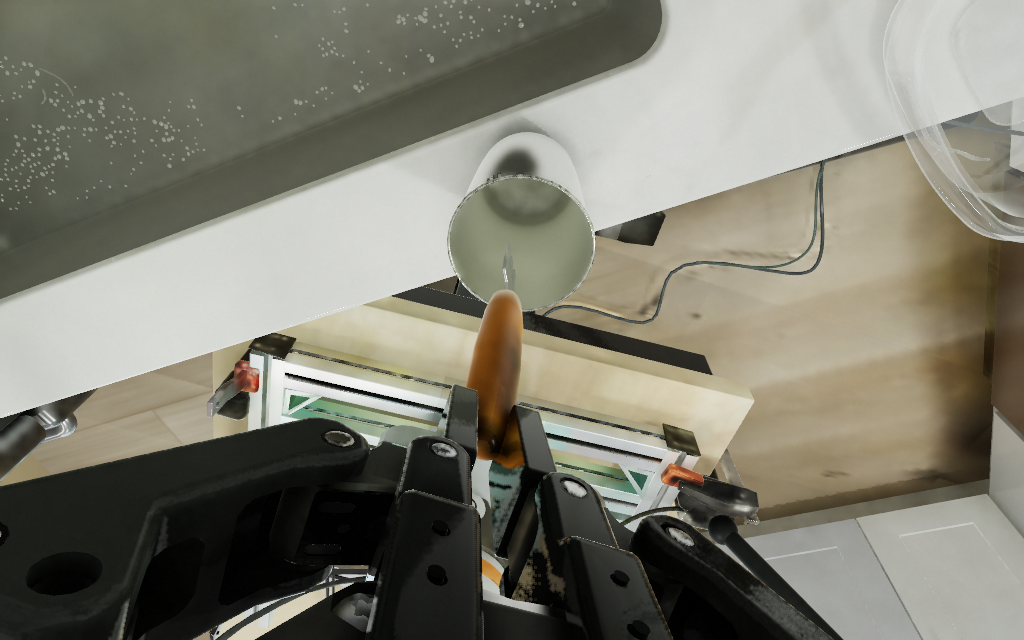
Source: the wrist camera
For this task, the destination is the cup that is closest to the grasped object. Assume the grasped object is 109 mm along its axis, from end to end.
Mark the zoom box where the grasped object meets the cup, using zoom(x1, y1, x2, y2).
zoom(430, 70, 730, 370)
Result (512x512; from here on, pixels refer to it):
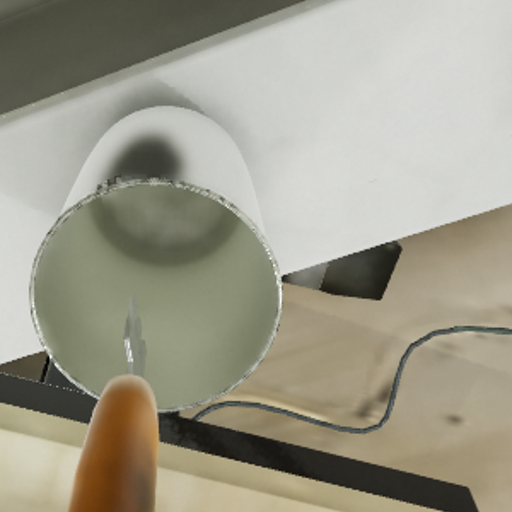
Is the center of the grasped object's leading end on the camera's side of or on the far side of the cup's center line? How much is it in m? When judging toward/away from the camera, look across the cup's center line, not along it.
Camera's side, 0.0050 m
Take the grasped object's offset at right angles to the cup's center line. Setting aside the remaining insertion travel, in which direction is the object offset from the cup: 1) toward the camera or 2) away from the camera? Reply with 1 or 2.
1
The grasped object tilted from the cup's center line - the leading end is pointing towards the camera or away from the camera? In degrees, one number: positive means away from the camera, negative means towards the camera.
0
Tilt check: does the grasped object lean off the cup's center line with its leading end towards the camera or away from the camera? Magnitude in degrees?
0°
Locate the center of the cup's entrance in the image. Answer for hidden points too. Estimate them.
(155, 304)
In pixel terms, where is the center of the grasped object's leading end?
(139, 322)
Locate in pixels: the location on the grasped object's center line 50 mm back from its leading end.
(121, 430)
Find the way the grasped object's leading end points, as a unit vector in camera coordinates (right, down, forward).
[0.07, -0.51, 0.85]
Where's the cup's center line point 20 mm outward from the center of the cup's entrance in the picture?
(151, 338)
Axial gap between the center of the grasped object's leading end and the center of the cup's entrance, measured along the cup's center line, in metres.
0.0222 m
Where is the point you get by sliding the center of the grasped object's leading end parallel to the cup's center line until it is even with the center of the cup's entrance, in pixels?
(143, 285)
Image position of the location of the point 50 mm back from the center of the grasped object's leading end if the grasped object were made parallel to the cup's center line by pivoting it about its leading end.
(125, 432)
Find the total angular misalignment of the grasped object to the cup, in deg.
1°
